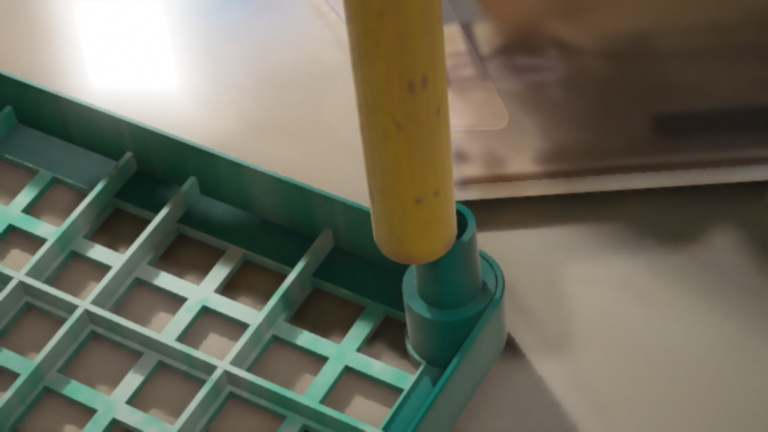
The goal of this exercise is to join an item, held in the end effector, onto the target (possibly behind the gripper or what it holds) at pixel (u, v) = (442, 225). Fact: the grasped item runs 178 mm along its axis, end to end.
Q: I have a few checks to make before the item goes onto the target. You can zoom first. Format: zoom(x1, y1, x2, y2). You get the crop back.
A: zoom(280, 60, 560, 340)
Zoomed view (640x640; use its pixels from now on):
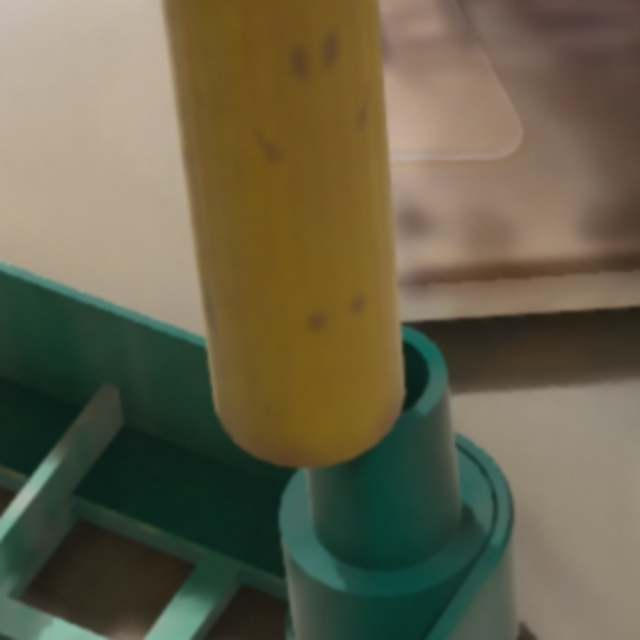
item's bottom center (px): (309,391)
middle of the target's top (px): (371,377)
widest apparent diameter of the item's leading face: 192 px
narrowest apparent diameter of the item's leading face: 150 px
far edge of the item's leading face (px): (301,317)
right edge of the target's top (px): (447,368)
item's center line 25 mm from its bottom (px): (293,233)
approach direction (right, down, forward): [0.09, 0.66, 0.74]
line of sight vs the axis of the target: 42°
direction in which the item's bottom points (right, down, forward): [0.08, 0.62, 0.78]
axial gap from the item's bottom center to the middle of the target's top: 3 mm
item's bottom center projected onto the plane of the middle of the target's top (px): (311,411)
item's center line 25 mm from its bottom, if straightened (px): (288,222)

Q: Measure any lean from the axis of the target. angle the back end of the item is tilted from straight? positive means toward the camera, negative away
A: +4°

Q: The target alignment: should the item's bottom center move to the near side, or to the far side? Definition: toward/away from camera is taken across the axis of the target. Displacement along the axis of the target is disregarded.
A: far side
